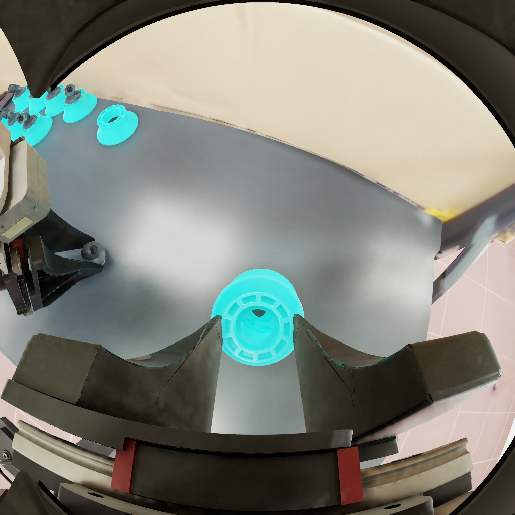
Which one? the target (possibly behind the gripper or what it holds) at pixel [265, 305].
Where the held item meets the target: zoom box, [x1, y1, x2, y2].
[150, 260, 320, 430]
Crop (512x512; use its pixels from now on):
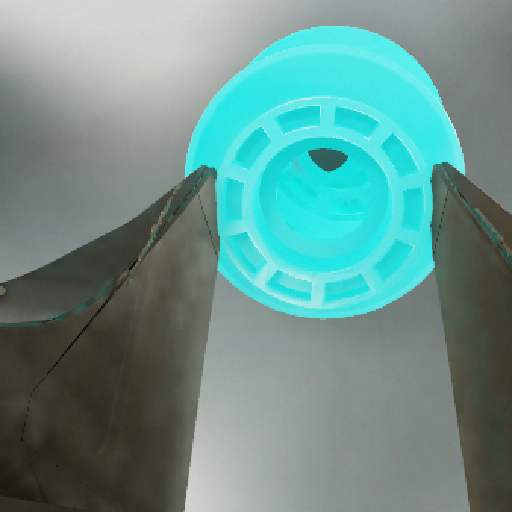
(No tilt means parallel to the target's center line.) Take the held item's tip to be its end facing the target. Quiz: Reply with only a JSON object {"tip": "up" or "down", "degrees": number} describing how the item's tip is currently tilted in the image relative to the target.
{"tip": "up", "degrees": 8}
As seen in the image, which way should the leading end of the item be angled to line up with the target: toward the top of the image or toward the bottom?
bottom
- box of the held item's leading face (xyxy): [186, 44, 464, 316]
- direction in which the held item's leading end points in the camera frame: [0.02, 0.09, 1.00]
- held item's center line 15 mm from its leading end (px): (323, 196)
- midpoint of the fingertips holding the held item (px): (322, 158)
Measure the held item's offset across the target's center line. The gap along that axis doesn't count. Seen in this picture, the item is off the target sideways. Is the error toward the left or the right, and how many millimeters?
Toward the left, 7.0 mm
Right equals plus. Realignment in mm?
7.0 mm
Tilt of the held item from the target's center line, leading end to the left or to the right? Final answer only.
right
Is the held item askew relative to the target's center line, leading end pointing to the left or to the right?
right
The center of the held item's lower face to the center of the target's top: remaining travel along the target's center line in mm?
Hard to tell from nearly end-on: probably 2 to 22 mm. A side view would help.
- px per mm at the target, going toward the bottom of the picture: 4.1
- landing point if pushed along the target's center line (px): (319, 182)
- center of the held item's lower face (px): (324, 184)
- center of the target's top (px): (348, 136)
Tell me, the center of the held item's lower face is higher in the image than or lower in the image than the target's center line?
lower
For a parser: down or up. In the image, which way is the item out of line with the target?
down
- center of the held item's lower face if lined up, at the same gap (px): (355, 134)
